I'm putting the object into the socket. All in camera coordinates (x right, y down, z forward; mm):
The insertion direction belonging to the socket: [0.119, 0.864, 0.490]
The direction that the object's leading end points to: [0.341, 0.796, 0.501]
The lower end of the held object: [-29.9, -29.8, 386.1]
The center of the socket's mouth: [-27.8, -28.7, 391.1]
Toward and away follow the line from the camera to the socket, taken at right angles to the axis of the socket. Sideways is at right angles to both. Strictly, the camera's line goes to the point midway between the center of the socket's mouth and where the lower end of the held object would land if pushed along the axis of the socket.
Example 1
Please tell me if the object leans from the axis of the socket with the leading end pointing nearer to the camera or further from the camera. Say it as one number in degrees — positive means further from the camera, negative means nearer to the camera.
1
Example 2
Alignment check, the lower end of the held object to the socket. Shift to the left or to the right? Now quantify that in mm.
2 mm right
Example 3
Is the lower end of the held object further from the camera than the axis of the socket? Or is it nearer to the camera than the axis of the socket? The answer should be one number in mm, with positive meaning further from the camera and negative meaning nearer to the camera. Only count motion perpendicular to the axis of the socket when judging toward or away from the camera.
-4
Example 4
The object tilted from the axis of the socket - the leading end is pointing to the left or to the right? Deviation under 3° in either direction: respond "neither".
Right
